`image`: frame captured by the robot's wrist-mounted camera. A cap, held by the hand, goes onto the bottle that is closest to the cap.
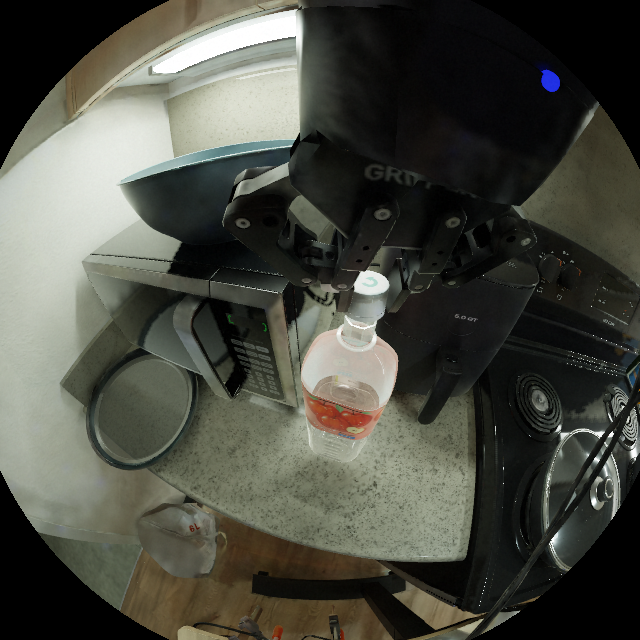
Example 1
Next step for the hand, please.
It's lined up and straight, so push it straight on.
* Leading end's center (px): (363, 307)
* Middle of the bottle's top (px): (361, 316)
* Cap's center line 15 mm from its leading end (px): (365, 291)
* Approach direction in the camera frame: [-0.01, 0.71, 0.71]
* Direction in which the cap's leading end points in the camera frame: [0.00, 0.72, 0.69]
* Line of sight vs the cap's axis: 49.8°
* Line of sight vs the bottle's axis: 46.7°
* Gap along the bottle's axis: 9.2 mm
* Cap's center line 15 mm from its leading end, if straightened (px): (366, 291)
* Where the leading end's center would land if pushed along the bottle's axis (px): (361, 317)
